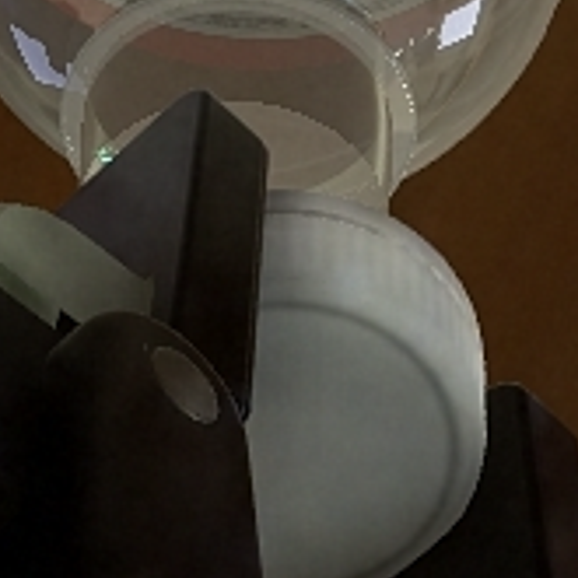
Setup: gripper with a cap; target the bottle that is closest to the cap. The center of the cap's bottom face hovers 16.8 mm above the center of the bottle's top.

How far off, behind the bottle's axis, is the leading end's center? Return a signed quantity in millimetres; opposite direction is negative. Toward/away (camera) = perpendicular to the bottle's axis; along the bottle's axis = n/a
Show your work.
Leading end at (285, 361), bottle at (232, 218)
Gap along the axis ≈ 16.8 mm
Pushed straight on, it lands at (290, 205)
Its miss has a component of 15.4 px toward the viewer
Scale that way ≈ 9.3 px/mm
Offset = 15.4 / 9.3 = 1.7 mm
Final answer: -1.7
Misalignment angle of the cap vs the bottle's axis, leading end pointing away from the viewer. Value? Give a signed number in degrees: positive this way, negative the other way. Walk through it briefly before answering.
If it were straight, the cap would be seen about 46° from end-on
It's seen about 32° from end-on
Its back end leans 46 - 32 = 14° toward the viewer, so its leading end points away from the viewer
Final answer: 14
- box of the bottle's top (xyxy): [76, 99, 388, 327]
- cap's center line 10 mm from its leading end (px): (283, 438)
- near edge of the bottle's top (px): (236, 98)
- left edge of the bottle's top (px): (76, 211)
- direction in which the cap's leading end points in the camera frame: [0.02, -0.41, 0.91]
